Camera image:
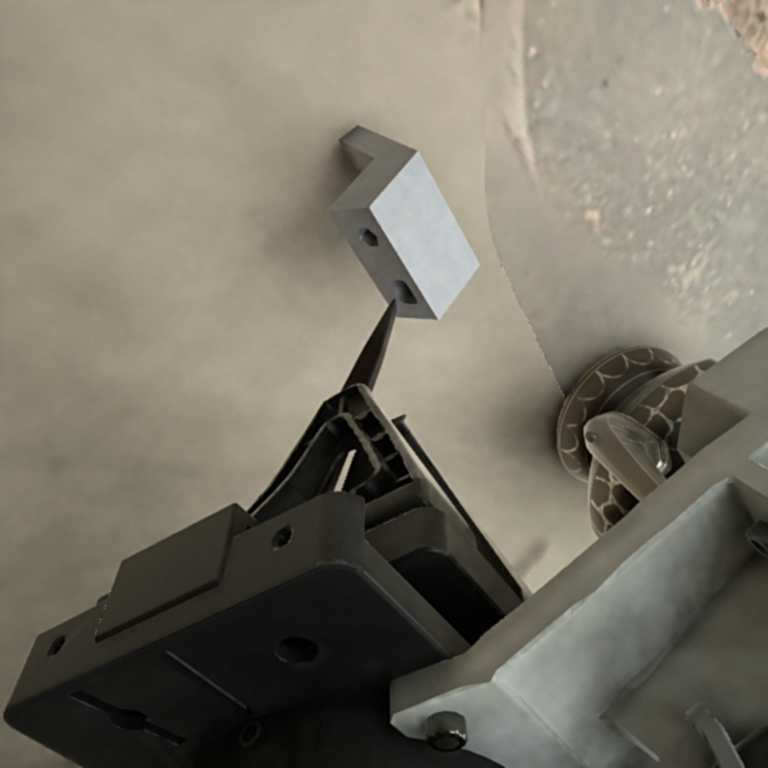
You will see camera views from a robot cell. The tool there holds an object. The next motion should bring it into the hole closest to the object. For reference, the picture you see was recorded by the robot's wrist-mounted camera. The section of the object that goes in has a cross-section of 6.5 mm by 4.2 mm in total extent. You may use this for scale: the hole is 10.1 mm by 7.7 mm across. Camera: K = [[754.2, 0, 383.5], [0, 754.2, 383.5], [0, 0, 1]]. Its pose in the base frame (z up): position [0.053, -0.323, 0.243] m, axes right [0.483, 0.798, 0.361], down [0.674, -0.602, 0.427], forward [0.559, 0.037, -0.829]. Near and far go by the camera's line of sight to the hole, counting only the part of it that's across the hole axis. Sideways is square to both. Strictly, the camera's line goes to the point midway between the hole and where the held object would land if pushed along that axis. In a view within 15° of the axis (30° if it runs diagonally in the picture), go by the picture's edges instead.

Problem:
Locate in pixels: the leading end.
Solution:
[395, 304]
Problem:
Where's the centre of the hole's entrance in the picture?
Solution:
[403, 292]
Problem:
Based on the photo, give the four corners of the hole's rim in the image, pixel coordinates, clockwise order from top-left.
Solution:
[386, 279], [404, 280], [419, 304], [402, 303]
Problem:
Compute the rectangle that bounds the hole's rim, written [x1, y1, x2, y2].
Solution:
[386, 279, 419, 304]
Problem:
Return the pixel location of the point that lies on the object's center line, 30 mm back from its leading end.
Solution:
[364, 375]
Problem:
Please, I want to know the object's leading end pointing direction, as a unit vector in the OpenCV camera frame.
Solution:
[0.31, -0.75, 0.59]
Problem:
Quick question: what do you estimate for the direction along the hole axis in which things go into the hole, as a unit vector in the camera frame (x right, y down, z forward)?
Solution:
[0.55, -0.73, 0.41]
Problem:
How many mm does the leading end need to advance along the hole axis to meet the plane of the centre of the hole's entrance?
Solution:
4 mm
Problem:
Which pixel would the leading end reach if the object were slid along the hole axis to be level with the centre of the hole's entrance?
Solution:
[401, 296]
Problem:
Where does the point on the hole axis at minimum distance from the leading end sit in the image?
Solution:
[397, 300]
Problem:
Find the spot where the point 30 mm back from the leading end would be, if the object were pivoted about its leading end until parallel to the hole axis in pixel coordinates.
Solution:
[340, 373]
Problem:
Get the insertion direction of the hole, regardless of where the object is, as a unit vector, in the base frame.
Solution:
[0.00, 0.89, -0.46]
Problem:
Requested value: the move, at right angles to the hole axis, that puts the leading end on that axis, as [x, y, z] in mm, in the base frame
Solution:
[-1.9, 0.9, 1.8]
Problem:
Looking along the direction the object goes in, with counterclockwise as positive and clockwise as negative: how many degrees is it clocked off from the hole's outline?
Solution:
-24°
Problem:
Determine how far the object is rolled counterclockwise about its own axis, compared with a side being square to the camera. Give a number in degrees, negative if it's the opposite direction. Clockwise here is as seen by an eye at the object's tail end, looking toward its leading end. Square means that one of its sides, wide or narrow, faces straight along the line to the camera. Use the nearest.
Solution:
23
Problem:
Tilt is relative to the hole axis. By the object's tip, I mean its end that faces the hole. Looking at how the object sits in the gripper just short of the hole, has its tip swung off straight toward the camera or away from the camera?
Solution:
Its tip has swung 13° away from the camera.
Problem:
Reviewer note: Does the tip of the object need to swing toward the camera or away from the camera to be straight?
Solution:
The tip needs to swing 13° toward the camera.
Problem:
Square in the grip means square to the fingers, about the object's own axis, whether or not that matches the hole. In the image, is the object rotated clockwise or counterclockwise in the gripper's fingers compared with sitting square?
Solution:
clockwise
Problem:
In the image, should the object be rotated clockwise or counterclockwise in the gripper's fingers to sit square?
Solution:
counterclockwise
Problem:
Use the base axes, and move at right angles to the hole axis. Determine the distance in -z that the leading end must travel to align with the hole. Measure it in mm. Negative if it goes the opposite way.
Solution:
-2
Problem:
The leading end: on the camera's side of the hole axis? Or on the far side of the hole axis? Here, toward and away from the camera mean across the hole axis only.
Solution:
far side
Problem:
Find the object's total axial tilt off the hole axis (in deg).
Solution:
17 degrees
